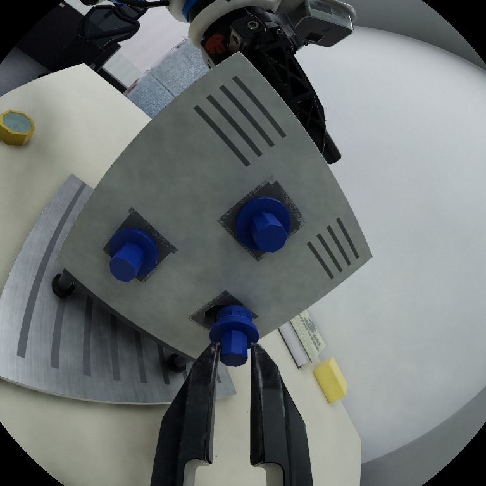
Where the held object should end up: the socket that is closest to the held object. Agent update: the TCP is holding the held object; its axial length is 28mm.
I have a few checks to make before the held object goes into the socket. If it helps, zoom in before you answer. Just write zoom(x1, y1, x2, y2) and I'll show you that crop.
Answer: zoom(170, 260, 290, 380)
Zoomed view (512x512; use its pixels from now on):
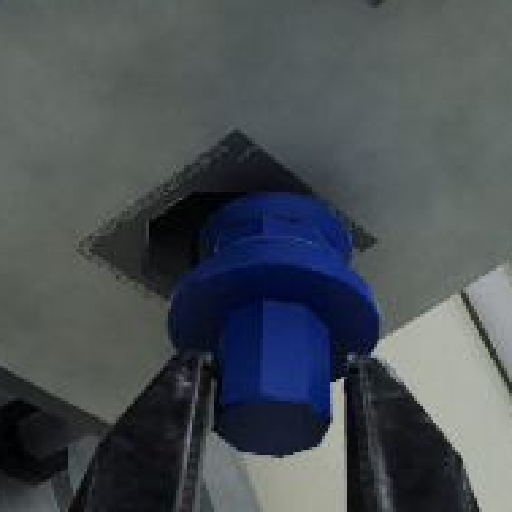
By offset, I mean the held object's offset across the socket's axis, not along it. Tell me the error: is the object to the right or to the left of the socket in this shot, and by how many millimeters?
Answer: To the right, 6.9 millimeters
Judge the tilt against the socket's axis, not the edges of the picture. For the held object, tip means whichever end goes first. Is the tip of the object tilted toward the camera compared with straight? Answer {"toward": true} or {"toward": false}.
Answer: {"toward": false}
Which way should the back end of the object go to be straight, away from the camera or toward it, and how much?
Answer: Away from the camera, 1.9 degrees.
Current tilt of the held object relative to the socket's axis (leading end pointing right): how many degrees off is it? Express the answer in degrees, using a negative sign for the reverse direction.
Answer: 6.5
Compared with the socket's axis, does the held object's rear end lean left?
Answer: yes
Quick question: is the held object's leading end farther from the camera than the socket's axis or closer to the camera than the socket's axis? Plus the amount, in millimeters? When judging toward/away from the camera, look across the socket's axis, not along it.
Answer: closer, 5.1 mm
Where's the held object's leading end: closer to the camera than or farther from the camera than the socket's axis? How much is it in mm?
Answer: closer, 5.1 mm
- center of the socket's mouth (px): x=220, y=250
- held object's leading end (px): x=275, y=236
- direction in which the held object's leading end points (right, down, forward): [-0.02, -0.41, 0.91]
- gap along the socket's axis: 3.3 mm
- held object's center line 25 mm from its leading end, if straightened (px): x=300, y=407
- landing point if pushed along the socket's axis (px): x=272, y=217
